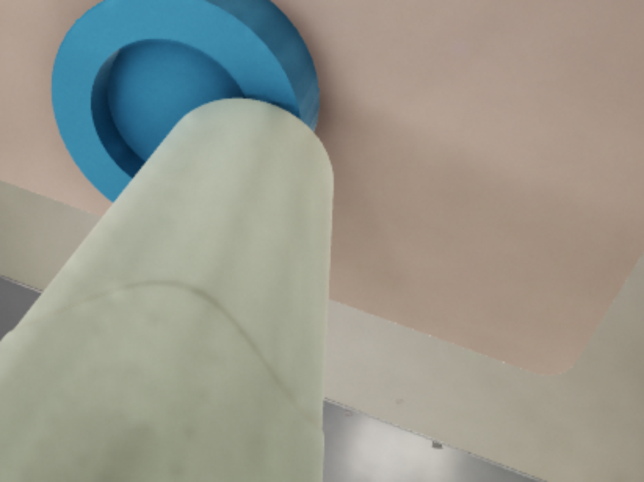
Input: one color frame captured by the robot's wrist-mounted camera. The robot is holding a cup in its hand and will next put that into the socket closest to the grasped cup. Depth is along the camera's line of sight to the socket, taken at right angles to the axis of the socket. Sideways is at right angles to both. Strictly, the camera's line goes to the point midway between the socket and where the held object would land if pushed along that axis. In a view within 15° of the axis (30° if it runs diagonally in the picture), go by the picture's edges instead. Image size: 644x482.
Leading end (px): [247, 172]
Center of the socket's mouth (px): [170, 122]
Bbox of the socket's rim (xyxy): [91, 38, 254, 197]
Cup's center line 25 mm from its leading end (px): [233, 211]
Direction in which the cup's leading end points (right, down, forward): [0.19, -0.46, 0.87]
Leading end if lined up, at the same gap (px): [166, 125]
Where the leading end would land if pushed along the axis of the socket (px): [249, 168]
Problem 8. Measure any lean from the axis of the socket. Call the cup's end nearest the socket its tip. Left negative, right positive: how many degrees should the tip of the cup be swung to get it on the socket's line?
6°
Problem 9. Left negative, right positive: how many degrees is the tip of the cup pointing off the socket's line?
-6°
